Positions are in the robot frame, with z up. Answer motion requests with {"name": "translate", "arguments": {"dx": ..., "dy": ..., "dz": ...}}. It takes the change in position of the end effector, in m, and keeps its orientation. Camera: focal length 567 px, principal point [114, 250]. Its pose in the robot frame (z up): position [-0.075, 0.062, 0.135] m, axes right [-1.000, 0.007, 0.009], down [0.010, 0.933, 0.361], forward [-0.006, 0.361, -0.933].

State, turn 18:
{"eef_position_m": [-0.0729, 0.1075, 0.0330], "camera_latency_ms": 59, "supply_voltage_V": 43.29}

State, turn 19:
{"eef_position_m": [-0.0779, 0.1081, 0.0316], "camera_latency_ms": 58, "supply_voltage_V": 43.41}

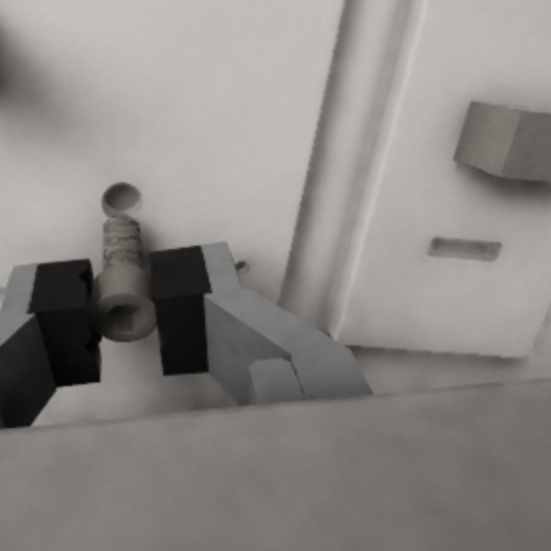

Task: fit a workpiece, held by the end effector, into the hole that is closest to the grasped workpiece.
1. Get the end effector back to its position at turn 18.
{"name": "translate", "arguments": {"dx": 0.0050, "dy": -0.0006, "dz": 0.0014}}
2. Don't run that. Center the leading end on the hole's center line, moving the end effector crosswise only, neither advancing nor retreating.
{"name": "translate", "arguments": {"dx": -0.0002, "dy": -0.0051, "dz": 0.0000}}
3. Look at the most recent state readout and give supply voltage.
43.41 V
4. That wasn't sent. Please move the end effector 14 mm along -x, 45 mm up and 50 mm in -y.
{"name": "translate", "arguments": {"dx": -0.0140, "dy": -0.0500, "dz": 0.0450}}
